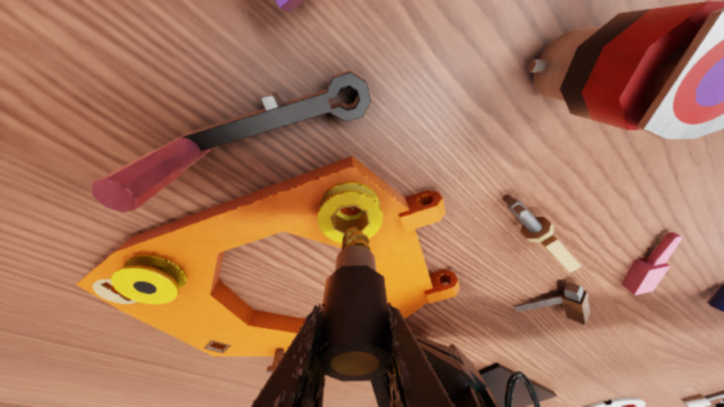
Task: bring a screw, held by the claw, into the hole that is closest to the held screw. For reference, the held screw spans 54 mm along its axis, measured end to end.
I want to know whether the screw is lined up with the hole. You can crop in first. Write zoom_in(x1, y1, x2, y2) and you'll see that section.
zoom_in(260, 180, 440, 360)
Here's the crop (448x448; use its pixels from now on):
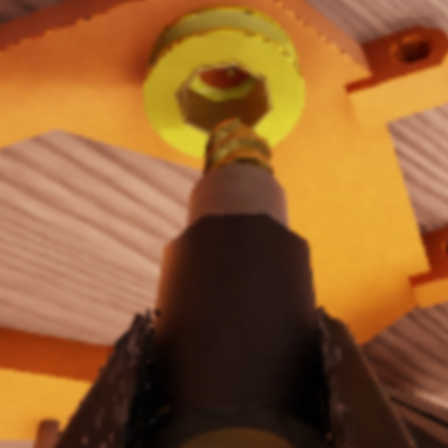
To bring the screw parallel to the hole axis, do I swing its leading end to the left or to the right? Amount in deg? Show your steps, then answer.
Leading end at (238, 140)
50 mm back along its center line: (236, 425)
If it were straight, that would be at (258, 432)
The difference has a component of 21.5 px to the left
At about 8.81 px/mm, that's 21.5 / 8.81 = 2.4 mm
Its back end leans asin(2.4 / 50) = 3° that way, so its leading end points to the right
Final answer: Left, 3 degrees
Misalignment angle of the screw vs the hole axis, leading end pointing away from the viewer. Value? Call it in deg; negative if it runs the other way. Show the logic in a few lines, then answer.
Leading end at (238, 140)
50 mm back along its center line: (236, 425)
If it were straight, that would be at (258, 432)
The difference has a component of 8.4 px toward the viewer
At about 4.19 px/mm, that's 8.4 / 4.19 = 2.0 mm
Its back end leans asin(2.0 / 50) = 2° that way, so its leading end points away from the viewer
Final answer: 2
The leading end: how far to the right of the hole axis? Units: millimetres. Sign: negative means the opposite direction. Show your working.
Leading end at (238, 140), hole at (224, 102)
Gap along the axis ≈ 14.5 mm
Pushed straight in, it lands at (235, 93)
Its miss has a component of 10.7 px to the right
Scale that way ≈ 4.8 px/mm
Offset = 10.7 / 4.8 = 2.2 mm
Final answer: 2.2
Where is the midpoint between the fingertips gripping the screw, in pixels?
(237, 353)
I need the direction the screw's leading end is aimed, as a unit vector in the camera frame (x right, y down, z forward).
[-0.02, -0.52, 0.85]
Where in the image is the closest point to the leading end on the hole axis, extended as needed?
(226, 150)
